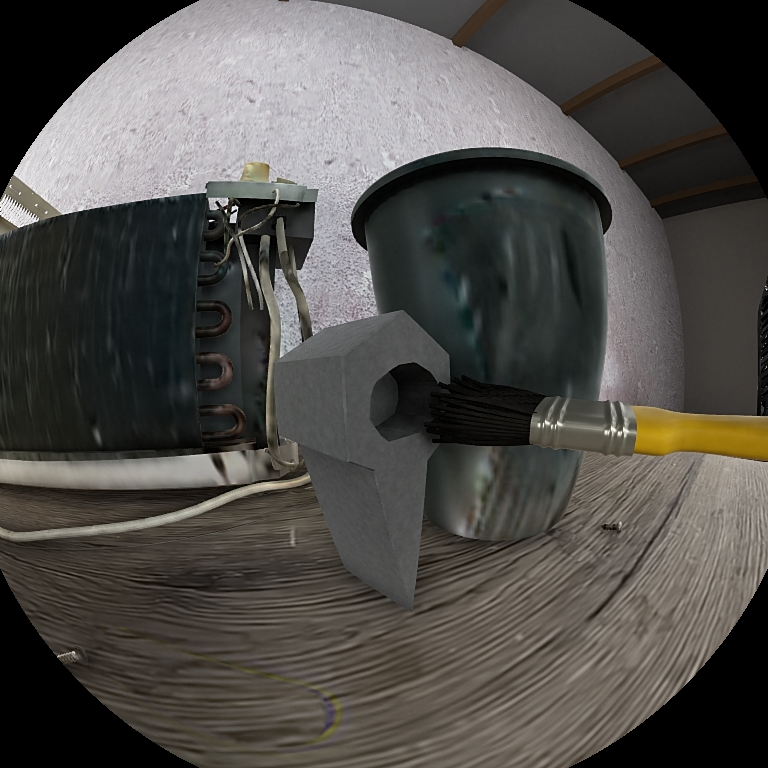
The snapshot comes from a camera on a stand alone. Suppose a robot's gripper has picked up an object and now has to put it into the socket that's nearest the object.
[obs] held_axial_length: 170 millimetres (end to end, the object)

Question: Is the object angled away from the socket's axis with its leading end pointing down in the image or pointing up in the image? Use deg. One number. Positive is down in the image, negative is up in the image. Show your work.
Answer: Leading end at (444, 407)
50 mm back along its center line: (605, 424)
If it were straight, that would be at (606, 417)
The difference has a component of 7.0 px down in the image
At about 3.98 px/mm, that's 7.0 / 3.98 = 1.8 mm
Its tail end leans asin(1.8 / 50) = 2° that way, so its leading end points up in the image
So: -2

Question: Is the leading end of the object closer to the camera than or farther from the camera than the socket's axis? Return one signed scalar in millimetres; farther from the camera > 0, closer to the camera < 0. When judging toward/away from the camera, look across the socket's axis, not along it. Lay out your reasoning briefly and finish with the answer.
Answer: Leading end at (444, 407), socket at (408, 399)
Gap along the axis ≈ 1.4 mm
Pushed straight in, it lands at (441, 406)
Its miss has a component of 32.9 px farther from the camera
Scale that way ≈ 2.02 px/mm
Offset = 32.9 / 2.02 = 16.3 mm
So: 16.3

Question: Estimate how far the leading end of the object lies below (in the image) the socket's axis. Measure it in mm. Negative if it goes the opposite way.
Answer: 1.5

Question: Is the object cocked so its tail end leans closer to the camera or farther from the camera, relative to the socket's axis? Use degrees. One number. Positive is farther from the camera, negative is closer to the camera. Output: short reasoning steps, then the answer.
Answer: If it were straight, the object would be seen about 56° from end-on
It's seen about 62° from end-on
Its tail end leans 62 - 56 = 6° farther from the camera, so its leading end points closer to the camera
So: 6

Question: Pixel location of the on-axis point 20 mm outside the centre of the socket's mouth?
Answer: (470, 403)

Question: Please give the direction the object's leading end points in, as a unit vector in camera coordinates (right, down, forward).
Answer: [-0.76, -0.06, 0.65]

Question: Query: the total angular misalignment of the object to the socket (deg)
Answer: 6 degrees
